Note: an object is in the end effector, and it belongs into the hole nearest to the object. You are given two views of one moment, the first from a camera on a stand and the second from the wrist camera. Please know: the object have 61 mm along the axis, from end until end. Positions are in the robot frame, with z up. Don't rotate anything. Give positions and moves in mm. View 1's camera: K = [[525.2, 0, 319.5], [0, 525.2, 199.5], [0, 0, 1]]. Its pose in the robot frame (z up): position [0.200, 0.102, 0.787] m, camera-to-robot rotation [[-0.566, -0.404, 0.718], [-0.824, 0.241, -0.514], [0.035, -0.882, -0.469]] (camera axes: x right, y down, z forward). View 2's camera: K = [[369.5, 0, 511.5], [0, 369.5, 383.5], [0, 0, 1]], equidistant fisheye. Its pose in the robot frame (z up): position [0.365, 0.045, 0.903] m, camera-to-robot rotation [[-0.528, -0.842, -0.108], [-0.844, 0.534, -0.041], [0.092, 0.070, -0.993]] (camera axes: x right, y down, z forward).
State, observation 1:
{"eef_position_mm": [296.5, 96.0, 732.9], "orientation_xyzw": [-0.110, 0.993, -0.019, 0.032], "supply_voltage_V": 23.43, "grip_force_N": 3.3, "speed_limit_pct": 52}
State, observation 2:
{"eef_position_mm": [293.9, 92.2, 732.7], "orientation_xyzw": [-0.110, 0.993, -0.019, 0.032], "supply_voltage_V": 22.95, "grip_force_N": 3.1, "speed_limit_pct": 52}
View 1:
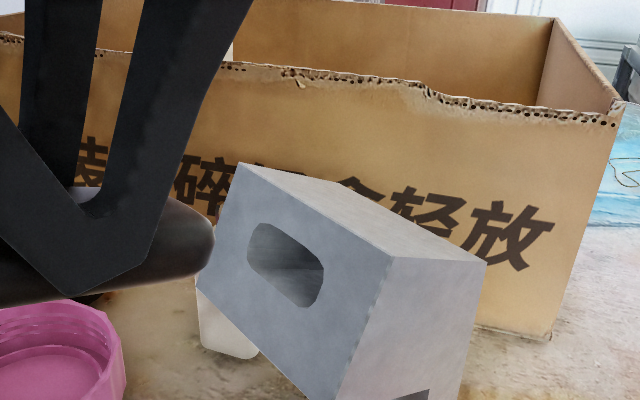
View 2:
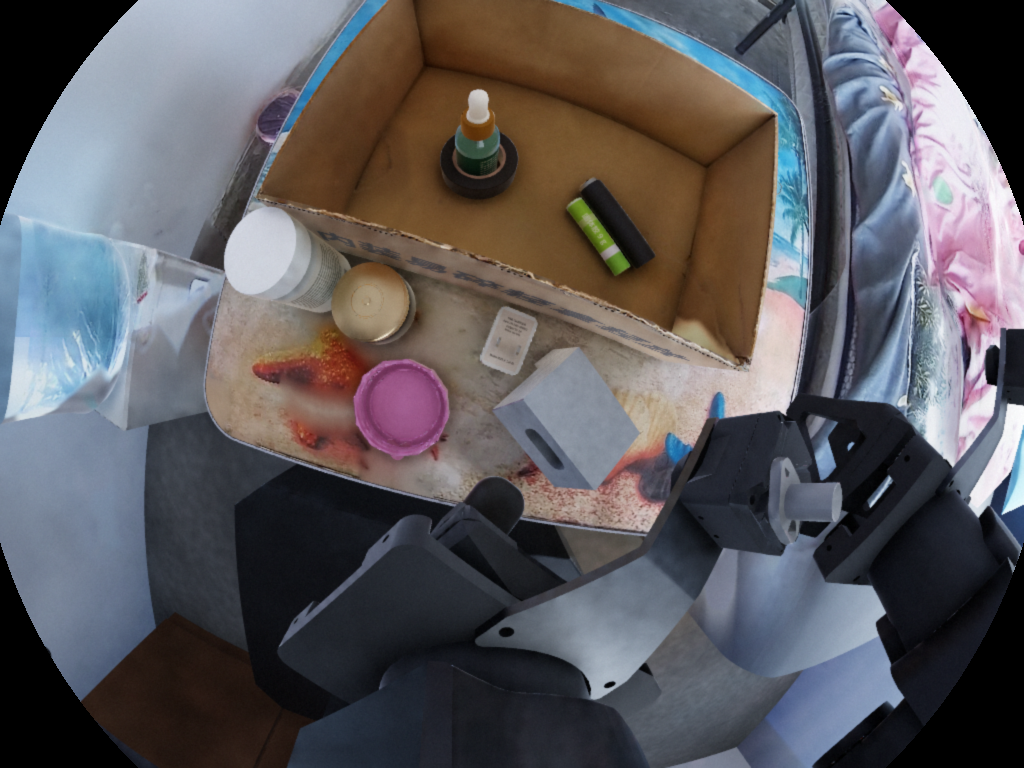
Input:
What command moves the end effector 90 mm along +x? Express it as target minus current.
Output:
[90.0, 0.0, 0.0]
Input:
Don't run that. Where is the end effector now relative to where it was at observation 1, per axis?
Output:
[-2.6, -3.8, -0.2]
